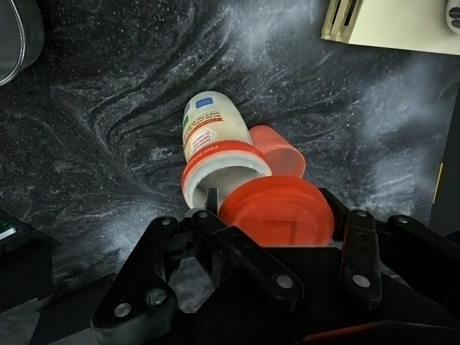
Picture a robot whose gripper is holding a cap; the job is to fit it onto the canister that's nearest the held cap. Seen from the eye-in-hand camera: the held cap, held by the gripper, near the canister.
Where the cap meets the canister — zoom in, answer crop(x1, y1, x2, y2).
crop(160, 90, 380, 310)
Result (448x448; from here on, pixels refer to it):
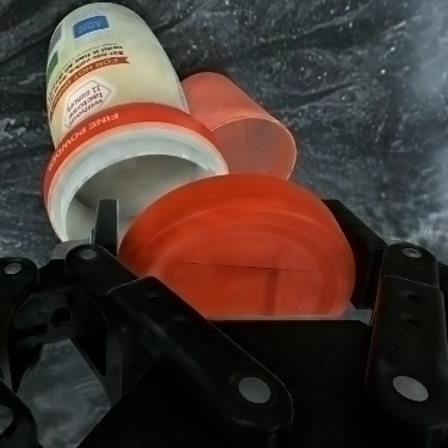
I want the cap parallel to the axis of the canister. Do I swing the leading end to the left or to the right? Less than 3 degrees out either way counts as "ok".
Left
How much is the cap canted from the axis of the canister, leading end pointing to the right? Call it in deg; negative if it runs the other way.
7
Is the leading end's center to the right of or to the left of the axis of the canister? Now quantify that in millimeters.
Right, 21.8 mm
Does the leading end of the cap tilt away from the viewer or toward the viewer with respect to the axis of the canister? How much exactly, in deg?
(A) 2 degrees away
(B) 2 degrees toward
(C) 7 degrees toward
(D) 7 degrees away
D
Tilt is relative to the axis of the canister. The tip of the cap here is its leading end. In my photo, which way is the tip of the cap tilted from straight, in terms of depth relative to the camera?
Away from the camera
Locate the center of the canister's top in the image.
x=146, y=220
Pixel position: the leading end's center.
x=227, y=267
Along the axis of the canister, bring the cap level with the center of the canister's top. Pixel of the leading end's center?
x=201, y=207
